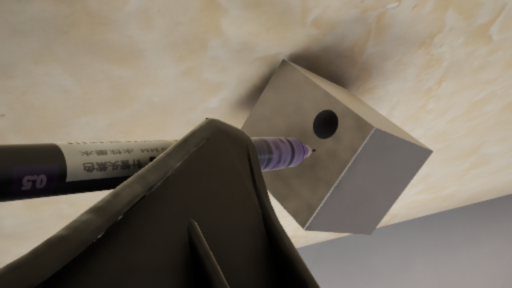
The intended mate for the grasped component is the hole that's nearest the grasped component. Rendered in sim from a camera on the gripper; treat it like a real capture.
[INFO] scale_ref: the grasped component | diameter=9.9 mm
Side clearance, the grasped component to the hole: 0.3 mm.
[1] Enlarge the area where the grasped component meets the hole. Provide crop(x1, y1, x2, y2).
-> crop(210, 90, 350, 230)
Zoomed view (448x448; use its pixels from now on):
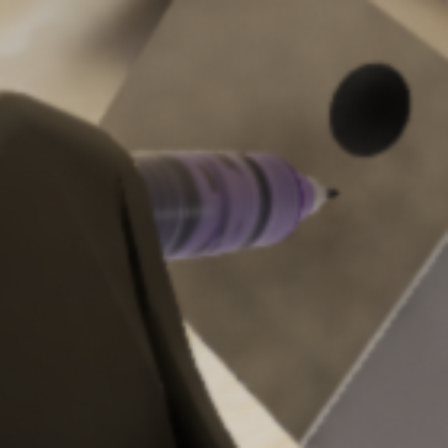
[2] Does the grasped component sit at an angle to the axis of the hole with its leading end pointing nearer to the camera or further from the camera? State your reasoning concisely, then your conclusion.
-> Leading end at [337, 193]
30 mm back along its center line: [178, 205]
If it were straight, that would be at [154, 141]
The difference has a component of 37.8 px nearer to the camera
At about 7.95 px/mm, that's 37.8 / 7.95 = 4.8 mm
Its rear end leans asin(4.8 / 30) = 9° that way, so its leading end points further from the camera
=> Further
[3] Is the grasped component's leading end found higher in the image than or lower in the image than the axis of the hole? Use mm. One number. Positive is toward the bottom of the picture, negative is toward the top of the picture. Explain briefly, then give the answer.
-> Leading end at [337, 193], hole at [369, 109]
Gap along the axis ≈ 2.3 mm
Pushed straight in, it lands at [349, 196]
Its miss has a component of 88.9 px toward the bottom of the picture
Scale that way ≈ 9.16 px/mm
Offset = 88.9 / 9.16 = 9.7 mm
=> 9.7
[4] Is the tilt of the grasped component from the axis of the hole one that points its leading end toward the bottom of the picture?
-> No
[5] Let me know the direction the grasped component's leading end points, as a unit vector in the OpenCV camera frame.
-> [0.59, -0.02, 0.81]
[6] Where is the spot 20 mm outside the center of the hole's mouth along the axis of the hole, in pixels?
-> [257, 69]
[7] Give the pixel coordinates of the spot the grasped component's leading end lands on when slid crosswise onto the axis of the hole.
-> [357, 105]
